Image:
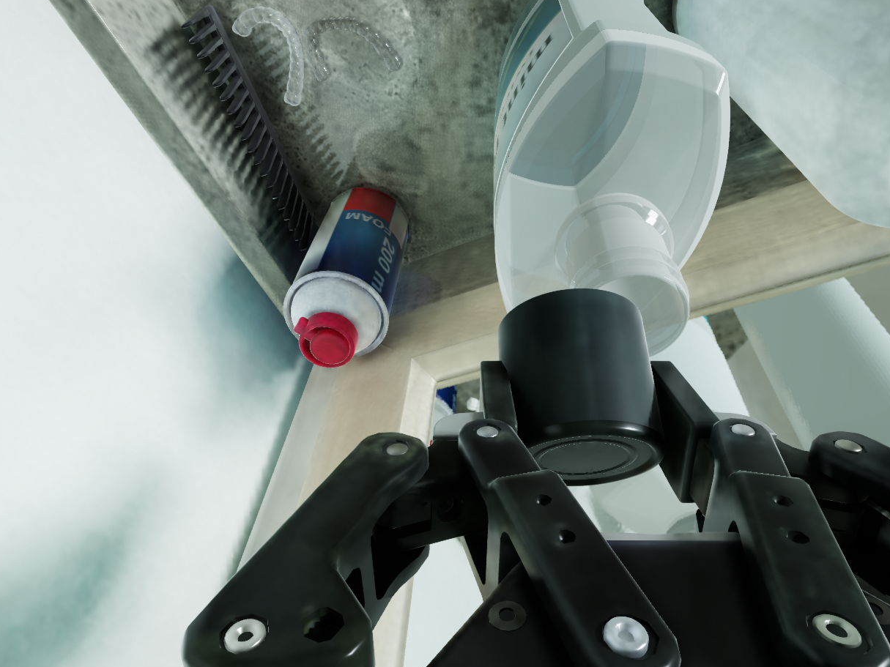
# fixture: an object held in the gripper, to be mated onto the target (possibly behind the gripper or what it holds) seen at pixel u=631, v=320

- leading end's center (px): [568, 329]
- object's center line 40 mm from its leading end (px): [583, 459]
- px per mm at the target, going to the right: 3.4
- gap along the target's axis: 0.8 cm
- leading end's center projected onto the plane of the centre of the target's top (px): [566, 312]

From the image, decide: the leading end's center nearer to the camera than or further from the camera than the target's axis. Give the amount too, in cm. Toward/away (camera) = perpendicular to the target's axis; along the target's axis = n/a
nearer, 0.8 cm

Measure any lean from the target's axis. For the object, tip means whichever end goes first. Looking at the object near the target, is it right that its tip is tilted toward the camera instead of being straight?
Yes

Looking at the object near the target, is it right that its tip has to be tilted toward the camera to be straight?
No
